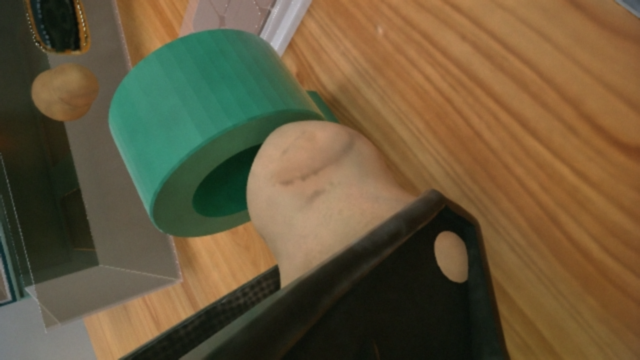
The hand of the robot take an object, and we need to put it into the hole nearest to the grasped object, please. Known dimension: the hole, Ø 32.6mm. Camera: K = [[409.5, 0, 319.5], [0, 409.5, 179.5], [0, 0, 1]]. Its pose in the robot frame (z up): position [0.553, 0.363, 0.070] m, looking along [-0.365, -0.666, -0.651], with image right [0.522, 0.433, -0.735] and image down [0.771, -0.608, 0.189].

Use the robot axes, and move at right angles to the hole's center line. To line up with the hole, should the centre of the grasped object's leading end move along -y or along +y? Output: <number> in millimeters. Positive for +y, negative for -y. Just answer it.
-21.4
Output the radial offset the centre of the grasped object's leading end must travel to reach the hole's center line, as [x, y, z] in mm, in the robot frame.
[0.0, -21.4, -0.3]
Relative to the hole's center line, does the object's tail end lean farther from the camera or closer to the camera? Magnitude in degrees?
Farther, 1 degree
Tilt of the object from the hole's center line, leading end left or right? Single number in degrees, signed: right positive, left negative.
1
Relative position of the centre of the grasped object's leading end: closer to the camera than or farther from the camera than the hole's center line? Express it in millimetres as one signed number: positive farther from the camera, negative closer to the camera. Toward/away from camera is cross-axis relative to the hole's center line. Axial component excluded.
-16.8
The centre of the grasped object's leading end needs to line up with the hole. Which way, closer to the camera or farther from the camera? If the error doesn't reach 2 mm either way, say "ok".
Farther
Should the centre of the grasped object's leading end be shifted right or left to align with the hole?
Left
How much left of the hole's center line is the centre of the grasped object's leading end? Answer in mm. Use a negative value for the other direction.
-13.2
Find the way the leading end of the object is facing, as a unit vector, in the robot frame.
[-1.00, 0.03, 0.00]
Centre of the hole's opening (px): (249, 181)
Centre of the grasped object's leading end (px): (280, 131)
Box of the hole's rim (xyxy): [192, 140, 301, 217]
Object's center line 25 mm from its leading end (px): (334, 218)
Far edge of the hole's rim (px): (264, 199)
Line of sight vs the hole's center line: 64 degrees
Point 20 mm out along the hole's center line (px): (285, 241)
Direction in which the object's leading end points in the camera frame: [-0.51, -0.79, 0.35]
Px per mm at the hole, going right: 3.7
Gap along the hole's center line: 1.4 mm
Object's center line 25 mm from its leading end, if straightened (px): (336, 216)
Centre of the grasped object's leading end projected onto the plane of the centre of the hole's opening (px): (277, 127)
